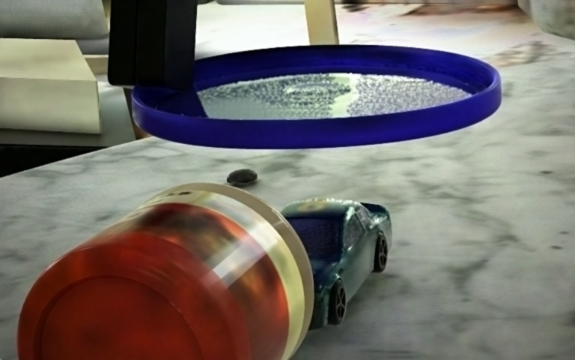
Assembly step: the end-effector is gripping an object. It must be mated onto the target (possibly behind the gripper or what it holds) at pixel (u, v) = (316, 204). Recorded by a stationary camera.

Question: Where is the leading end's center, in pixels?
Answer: (316, 108)
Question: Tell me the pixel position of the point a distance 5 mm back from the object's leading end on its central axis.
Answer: (315, 87)
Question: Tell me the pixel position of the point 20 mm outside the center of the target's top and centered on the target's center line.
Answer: (311, 123)
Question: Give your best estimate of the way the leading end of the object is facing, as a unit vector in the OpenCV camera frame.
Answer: [0.05, 0.96, 0.27]
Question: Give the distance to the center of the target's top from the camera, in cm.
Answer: 38.0 cm
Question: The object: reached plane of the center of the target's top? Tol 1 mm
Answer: No
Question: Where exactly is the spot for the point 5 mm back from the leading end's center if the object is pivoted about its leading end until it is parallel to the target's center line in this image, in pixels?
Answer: (315, 87)
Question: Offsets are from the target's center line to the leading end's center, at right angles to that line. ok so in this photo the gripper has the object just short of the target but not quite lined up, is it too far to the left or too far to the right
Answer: too far to the right
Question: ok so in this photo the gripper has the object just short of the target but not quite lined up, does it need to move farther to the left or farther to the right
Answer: farther to the left
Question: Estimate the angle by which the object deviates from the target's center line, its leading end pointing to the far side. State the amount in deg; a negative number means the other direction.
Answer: 1
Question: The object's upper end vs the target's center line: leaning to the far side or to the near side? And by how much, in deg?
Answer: 1° to the near side
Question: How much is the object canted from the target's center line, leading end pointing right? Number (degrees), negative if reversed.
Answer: -1
